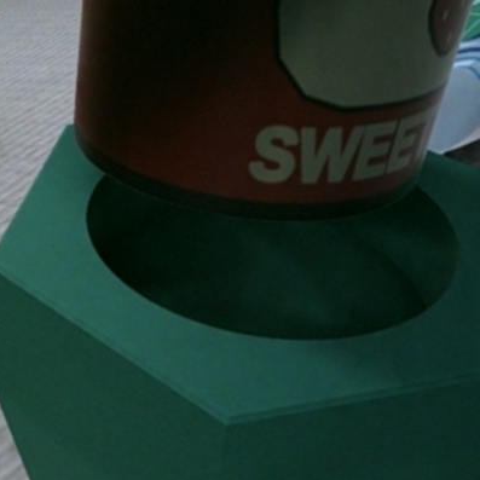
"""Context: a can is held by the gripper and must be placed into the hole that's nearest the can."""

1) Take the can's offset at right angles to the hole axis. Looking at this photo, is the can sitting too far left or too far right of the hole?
It's sitting too far left.
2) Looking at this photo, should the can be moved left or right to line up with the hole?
It should be moved right.
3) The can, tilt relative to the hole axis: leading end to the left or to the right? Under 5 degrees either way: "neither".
neither
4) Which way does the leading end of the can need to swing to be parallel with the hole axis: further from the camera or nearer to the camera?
Further
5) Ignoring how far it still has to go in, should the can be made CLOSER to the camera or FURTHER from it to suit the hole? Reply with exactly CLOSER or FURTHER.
CLOSER
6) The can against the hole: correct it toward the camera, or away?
toward the camera
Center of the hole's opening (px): (266, 220)
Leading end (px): (240, 143)
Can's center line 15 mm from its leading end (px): (258, 48)
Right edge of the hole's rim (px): (459, 246)
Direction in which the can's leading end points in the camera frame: [-0.04, 0.84, 0.55]
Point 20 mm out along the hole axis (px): (287, 99)
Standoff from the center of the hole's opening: 7.0 mm
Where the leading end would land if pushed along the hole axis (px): (234, 181)
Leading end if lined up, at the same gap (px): (273, 180)
